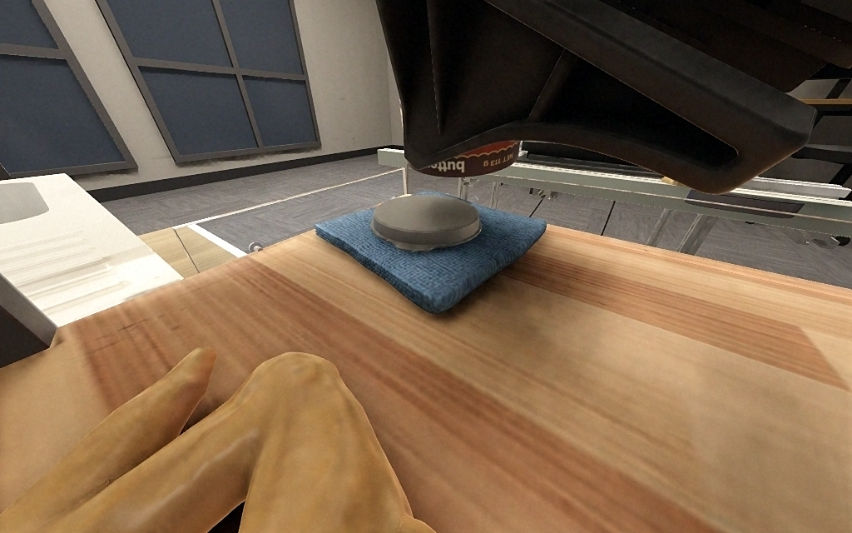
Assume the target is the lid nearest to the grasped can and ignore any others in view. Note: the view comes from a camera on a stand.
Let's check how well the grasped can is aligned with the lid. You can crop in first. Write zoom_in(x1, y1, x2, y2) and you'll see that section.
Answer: zoom_in(330, 40, 580, 290)
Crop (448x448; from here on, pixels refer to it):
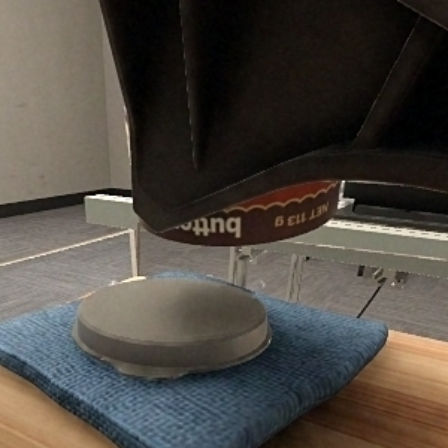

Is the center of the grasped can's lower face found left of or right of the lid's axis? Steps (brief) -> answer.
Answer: Bottom at [234, 205], lid at [172, 304]
Gap along the axis ≈ 27.8 mm
Pushed straight on, it lands at [228, 287]
Its miss has a component of 55.3 px right
Scale that way ≈ 2.88 px/mm
Offset = 55.3 / 2.88 = 19.2 mm
Answer: Right

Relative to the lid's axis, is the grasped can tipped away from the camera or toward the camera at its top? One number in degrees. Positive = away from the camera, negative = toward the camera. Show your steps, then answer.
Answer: If it were straight, the grasped can would be seen about 82° from end-on
It's seen about 71° from end-on
Its top leans 82 - 71 = 11° toward the camera, so its bottom points away from the camera
Answer: -11

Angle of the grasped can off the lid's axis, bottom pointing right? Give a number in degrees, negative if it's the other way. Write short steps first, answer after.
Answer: Bottom at [234, 205]
10 mm back along its center line: [235, 172]
If it were straight, that would be at [237, 171]
The difference has a component of 2.5 px left
At about 3.15 px/mm, that's 2.5 / 3.15 = 0.8 mm
Its top leans asin(0.8 / 10) = 5° that way, so its bottom points right
Answer: 5

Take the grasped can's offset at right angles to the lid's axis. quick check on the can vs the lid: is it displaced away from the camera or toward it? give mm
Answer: away from the camera, 19.6 mm
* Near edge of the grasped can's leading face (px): [240, 246]
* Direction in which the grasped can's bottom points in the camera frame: [0.08, 0.74, 0.67]
